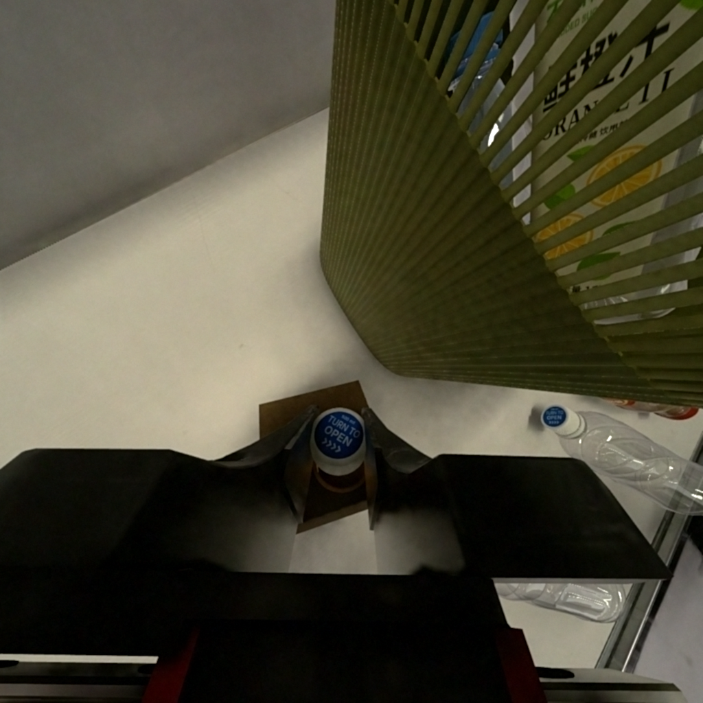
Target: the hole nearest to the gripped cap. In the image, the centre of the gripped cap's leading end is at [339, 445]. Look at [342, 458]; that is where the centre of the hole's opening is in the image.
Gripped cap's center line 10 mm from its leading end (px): [339, 437]
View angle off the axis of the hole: 19.3 deg
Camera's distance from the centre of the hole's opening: 16.0 cm
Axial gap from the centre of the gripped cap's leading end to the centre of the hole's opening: 22.2 mm
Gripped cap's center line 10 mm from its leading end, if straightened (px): [338, 437]
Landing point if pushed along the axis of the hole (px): [341, 459]
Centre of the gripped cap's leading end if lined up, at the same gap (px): [340, 444]
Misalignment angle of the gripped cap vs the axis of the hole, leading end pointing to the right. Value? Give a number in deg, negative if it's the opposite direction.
-2.9
